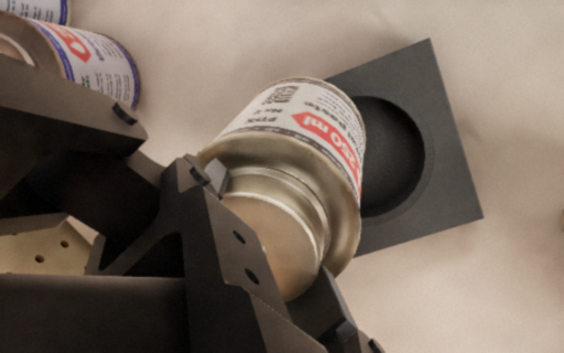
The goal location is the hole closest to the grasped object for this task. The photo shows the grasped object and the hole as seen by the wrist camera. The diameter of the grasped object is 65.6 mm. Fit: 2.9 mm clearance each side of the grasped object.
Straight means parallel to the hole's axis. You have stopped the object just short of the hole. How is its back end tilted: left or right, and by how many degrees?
Left, 6°
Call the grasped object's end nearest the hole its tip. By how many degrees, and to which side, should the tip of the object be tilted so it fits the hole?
6° to the left
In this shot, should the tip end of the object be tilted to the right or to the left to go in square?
It should be tilted to the left.
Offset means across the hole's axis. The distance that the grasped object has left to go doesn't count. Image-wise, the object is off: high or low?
High
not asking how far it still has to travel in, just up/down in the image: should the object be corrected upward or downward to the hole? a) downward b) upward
a
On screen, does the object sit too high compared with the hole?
Yes
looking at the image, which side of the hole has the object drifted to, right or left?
left
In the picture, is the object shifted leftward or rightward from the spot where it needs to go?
It's shifted leftward.
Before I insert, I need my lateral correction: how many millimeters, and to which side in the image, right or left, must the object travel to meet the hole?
32.9 mm, right
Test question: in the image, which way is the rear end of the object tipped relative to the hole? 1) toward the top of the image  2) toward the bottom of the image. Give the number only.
2
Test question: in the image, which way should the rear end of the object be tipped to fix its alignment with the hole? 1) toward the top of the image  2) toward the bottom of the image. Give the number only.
1
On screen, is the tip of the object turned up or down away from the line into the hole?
up
